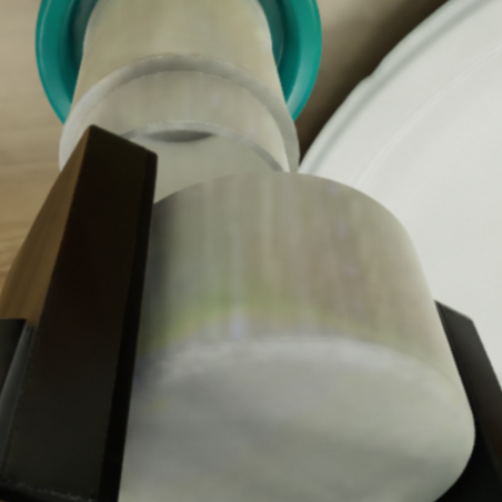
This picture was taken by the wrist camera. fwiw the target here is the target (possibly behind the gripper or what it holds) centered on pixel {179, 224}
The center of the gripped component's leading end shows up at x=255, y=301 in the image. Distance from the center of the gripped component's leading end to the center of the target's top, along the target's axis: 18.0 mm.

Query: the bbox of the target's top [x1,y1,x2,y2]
[63, 121, 294, 303]
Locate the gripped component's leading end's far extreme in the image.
x=254, y=395
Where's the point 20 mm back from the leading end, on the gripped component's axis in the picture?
x=271, y=475
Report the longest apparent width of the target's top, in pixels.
233 px
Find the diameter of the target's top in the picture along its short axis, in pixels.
182 px
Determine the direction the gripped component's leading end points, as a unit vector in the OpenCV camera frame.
[0.02, -0.71, 0.70]
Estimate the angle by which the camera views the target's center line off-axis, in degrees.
39 degrees
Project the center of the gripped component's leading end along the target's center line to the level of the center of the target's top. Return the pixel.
x=244, y=195
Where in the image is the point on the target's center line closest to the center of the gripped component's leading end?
x=178, y=330
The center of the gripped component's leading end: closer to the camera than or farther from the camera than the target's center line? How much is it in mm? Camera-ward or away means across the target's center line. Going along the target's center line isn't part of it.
Closer, 4.0 mm
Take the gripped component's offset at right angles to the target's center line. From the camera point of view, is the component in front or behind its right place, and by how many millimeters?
In front, 4.0 mm
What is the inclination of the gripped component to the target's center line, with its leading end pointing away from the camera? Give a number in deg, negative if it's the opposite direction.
0
